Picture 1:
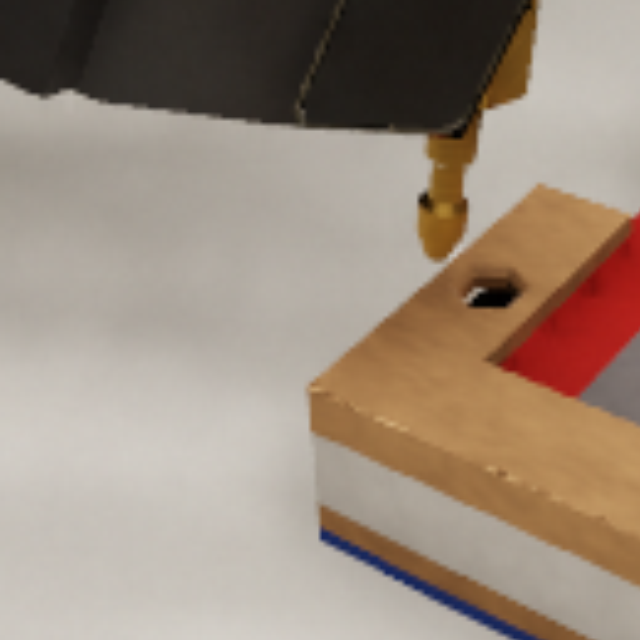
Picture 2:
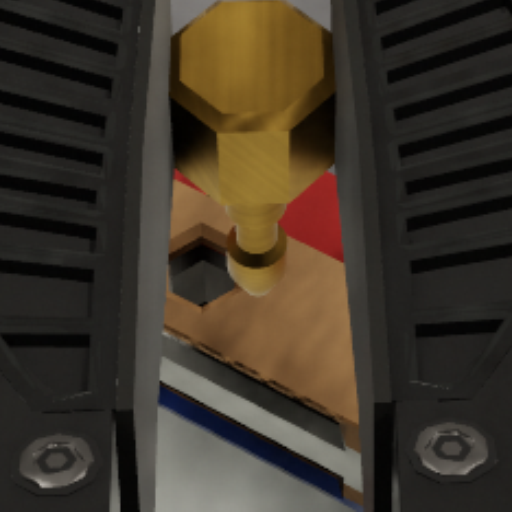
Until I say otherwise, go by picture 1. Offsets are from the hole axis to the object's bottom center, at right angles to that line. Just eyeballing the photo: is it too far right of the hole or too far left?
It's too far left.
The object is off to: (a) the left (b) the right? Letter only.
a
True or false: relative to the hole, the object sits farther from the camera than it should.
False
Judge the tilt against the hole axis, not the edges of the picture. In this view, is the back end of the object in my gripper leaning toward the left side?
No
